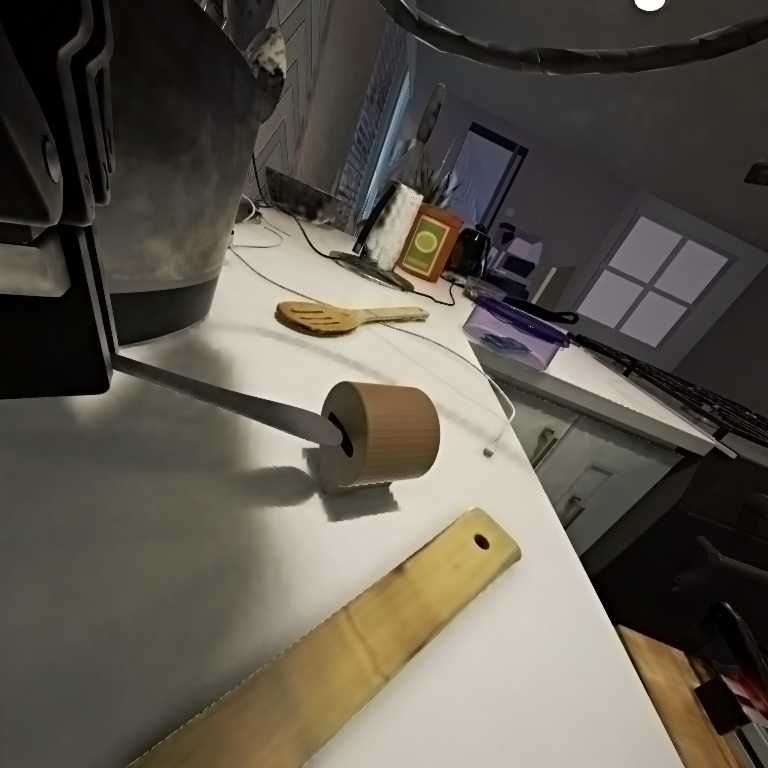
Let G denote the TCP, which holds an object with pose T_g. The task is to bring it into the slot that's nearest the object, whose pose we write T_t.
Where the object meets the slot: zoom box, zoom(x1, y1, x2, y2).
zoom(140, 280, 420, 560)
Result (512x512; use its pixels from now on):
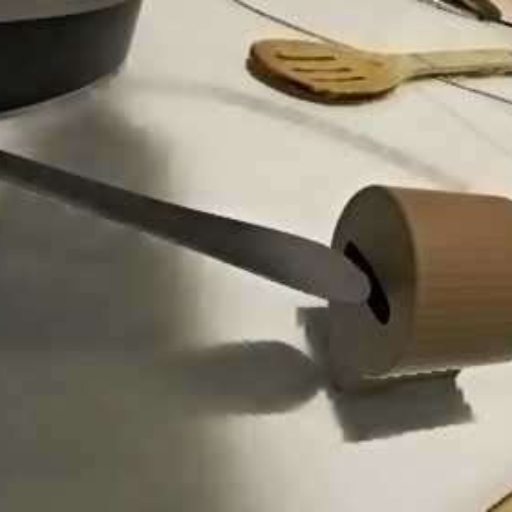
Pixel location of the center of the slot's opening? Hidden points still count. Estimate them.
[366, 279]
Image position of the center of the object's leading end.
[365, 280]
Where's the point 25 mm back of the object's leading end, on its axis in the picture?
[273, 253]
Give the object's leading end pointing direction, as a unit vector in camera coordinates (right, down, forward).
[0.65, 0.32, 0.69]
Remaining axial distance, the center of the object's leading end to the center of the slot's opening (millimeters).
0 mm
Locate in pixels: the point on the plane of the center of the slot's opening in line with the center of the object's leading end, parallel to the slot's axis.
[366, 280]
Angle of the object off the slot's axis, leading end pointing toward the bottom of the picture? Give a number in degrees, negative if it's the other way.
13
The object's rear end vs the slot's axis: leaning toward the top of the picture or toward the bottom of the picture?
Up
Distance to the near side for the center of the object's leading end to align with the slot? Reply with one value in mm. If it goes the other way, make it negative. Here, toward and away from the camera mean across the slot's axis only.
0
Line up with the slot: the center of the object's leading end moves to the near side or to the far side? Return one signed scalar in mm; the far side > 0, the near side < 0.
0
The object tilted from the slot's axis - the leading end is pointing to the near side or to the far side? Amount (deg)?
Far side, 13°
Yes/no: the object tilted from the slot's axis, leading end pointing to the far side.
Yes
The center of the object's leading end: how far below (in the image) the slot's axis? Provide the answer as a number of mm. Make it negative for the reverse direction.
0
